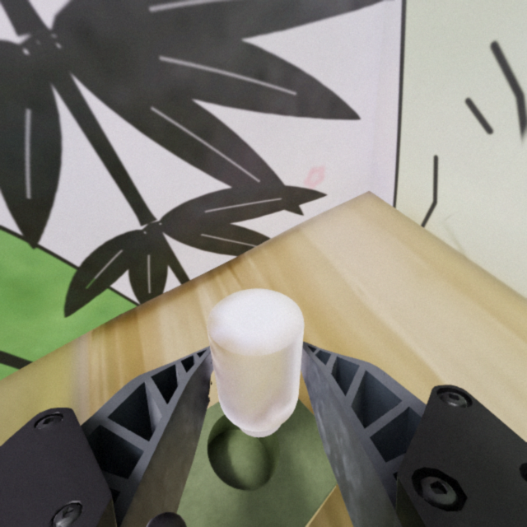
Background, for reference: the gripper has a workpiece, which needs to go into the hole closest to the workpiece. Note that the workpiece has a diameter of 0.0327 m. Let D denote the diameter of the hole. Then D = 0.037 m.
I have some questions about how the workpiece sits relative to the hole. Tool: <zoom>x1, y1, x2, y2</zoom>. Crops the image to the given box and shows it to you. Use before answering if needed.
<zoom>150, 237, 440, 527</zoom>
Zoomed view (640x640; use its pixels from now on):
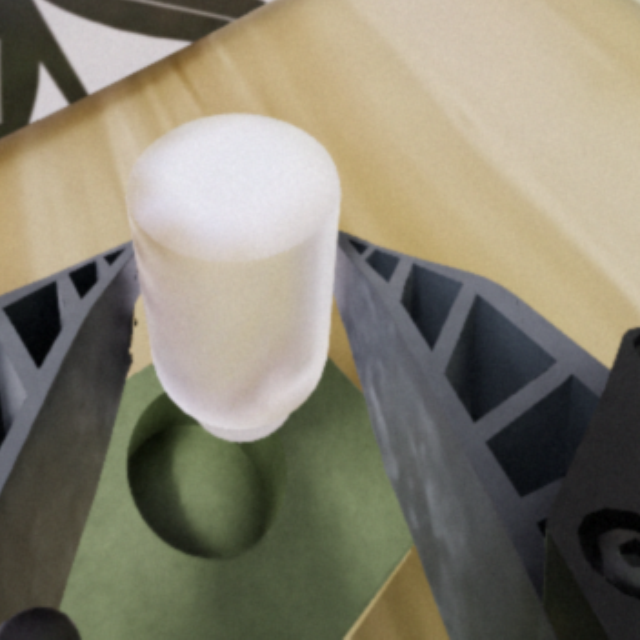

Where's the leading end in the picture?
[242, 384]

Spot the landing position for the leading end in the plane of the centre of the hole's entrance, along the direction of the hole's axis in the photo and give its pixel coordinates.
[208, 467]

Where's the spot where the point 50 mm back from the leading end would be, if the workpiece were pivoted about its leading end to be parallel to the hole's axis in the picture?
[315, 201]

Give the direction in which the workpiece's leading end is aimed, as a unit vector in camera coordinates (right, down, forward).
[0.02, 0.85, 0.52]

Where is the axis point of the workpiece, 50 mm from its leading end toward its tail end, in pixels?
[234, 202]

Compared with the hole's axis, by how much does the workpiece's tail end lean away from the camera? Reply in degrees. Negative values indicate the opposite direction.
-7

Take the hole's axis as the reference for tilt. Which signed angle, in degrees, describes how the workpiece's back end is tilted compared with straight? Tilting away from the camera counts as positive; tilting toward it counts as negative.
-7°

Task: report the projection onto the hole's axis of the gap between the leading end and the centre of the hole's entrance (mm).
31.7 mm

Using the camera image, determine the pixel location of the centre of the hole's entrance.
[208, 459]

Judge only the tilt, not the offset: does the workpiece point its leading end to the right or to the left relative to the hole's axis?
Right

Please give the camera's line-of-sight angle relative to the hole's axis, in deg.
29°

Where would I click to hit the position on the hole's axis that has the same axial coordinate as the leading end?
[241, 377]

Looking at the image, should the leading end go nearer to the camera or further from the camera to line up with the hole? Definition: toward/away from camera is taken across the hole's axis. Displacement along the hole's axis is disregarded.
Further

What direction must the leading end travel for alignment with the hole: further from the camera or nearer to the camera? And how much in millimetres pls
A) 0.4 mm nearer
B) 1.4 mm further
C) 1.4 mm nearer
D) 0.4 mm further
B
